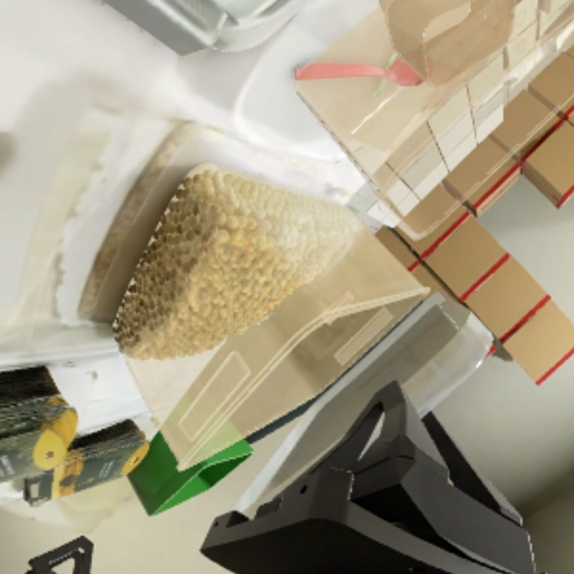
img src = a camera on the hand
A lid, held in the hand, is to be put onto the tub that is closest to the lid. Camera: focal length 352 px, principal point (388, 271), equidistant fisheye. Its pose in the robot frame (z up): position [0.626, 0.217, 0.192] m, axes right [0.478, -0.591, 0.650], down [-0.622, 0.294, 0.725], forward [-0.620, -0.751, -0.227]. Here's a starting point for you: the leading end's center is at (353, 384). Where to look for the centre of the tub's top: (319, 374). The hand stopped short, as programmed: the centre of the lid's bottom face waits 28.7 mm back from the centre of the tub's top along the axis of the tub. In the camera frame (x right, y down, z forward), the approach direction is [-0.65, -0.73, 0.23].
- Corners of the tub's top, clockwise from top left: (317, 317), (435, 287), (320, 393), (171, 476)
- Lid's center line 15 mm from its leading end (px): (365, 396)
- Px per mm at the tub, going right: 1.1
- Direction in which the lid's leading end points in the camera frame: [-0.69, -0.72, 0.05]
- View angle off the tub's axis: 82°
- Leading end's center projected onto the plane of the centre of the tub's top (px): (332, 359)
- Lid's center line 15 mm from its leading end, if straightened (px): (364, 397)
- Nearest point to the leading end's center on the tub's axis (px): (338, 397)
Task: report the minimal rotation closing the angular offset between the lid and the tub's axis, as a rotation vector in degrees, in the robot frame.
[-9, 5, 0]
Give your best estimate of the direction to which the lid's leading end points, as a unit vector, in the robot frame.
[0.09, 0.16, -0.98]
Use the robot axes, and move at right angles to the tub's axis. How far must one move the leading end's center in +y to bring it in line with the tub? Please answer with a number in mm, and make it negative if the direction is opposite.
2.3
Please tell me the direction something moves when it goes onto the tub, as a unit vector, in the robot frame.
[0.00, 0.00, -1.00]
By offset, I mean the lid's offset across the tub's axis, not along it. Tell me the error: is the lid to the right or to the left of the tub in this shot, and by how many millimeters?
To the right, 17.7 millimeters
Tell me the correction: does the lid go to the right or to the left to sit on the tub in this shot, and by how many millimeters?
To the left, 17.7 millimeters
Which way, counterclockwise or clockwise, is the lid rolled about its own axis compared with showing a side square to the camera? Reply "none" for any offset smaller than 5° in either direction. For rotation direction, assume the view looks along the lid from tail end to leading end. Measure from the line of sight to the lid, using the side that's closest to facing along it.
Counterclockwise
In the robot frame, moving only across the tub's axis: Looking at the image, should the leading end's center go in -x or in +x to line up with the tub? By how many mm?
Unclear from this view: probably between 33.0 mm -x and 18.0 mm -x. A closer look or another angle would help.
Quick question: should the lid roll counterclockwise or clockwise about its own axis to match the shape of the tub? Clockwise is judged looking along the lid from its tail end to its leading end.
Counterclockwise
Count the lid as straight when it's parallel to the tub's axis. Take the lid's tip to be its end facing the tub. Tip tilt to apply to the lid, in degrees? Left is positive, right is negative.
-5°
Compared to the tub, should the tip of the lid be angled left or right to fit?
Right.
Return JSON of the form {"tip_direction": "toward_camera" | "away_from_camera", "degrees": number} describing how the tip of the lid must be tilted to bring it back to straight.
{"tip_direction": "away_from_camera", "degrees": 9}
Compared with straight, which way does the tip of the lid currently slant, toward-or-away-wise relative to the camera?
Toward the camera
